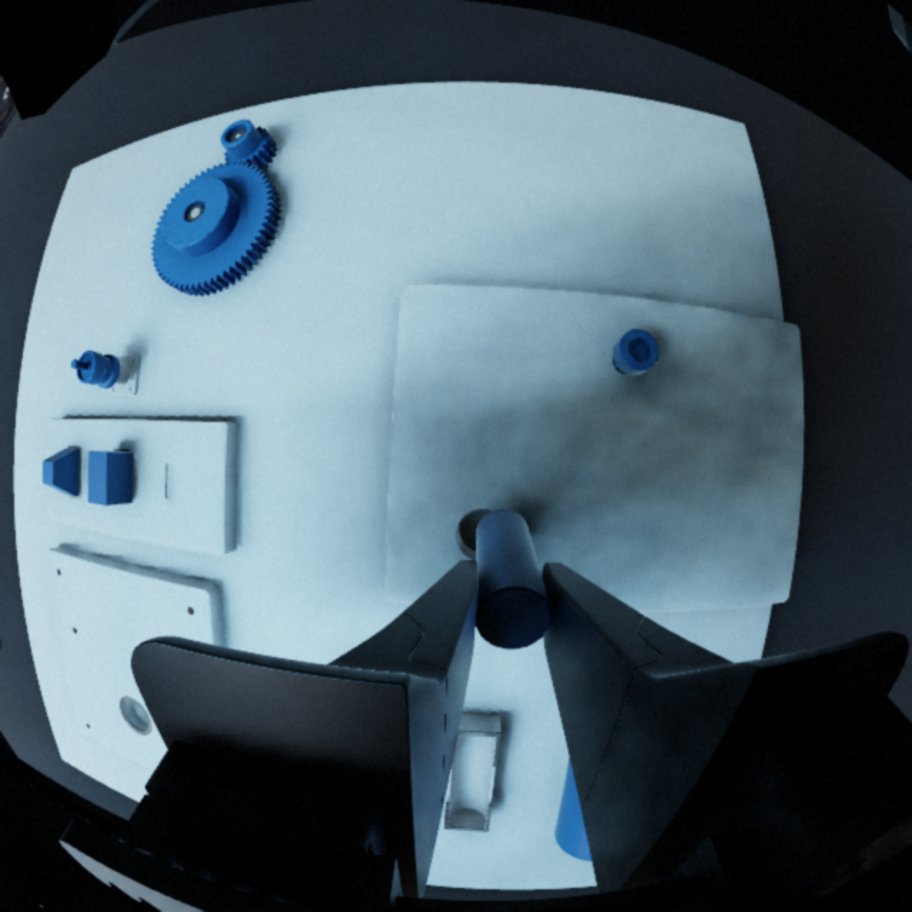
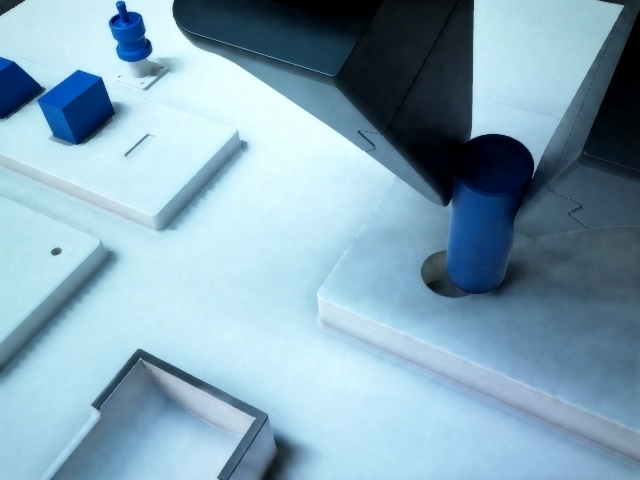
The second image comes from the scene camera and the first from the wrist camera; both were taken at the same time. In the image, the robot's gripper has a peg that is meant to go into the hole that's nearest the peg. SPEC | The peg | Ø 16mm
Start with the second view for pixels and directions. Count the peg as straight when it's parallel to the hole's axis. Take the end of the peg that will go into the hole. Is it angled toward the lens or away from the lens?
Away from the lens
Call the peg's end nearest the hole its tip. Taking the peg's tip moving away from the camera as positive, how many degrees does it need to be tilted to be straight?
-13°
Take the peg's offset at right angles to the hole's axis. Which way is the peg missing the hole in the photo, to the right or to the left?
It's missing it to the right.
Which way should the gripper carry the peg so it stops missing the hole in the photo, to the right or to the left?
It should carry it to the left.
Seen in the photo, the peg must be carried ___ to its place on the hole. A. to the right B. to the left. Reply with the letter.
B
